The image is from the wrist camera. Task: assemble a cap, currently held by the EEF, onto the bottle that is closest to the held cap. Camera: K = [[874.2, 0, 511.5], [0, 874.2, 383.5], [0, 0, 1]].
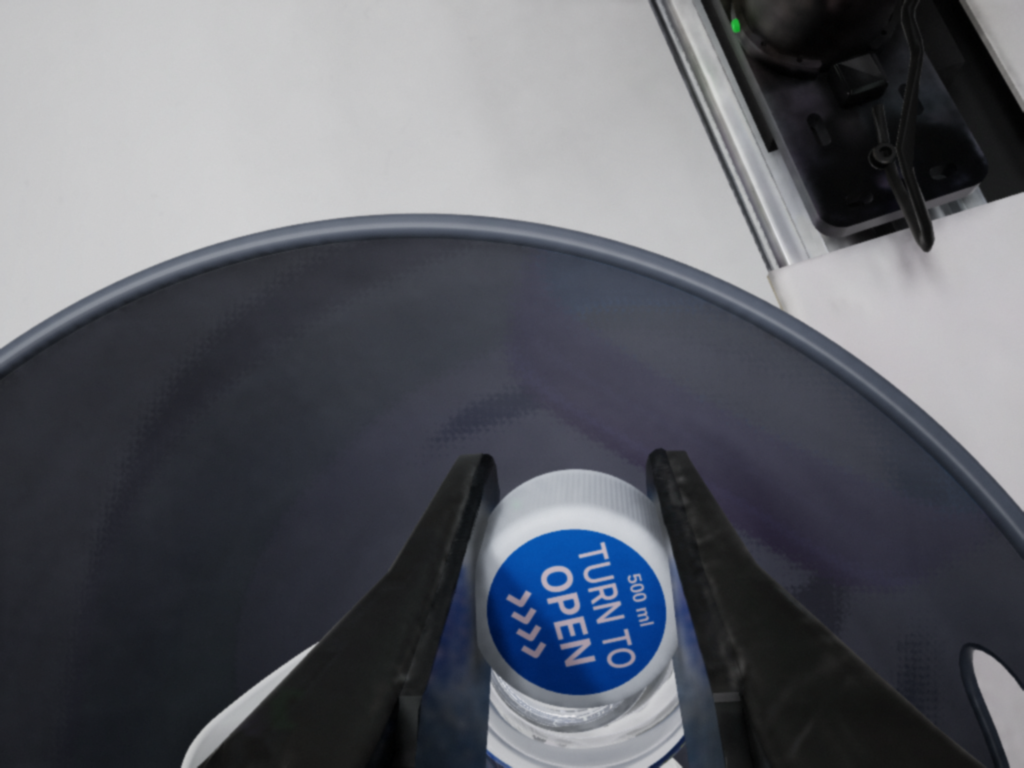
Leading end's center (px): (576, 565)
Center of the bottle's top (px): (561, 640)
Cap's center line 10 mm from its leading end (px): (576, 593)
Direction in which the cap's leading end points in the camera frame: [0.08, -0.20, 0.98]
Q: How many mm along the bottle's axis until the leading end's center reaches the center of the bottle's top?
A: Can't tell exactly from nearly end-on: roughly 0 to 14 mm. A side view would help.
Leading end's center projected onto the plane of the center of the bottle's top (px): (579, 569)
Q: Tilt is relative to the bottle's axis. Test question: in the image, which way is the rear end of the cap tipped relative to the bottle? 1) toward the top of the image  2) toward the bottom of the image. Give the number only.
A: 2
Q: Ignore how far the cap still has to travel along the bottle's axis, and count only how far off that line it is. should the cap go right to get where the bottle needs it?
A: no
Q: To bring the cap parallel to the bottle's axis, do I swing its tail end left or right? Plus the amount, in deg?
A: 1° left
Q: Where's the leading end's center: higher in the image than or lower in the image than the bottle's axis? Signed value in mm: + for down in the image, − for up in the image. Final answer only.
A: -11
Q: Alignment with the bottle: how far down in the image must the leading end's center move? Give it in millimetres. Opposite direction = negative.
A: +11
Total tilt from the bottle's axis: 27°
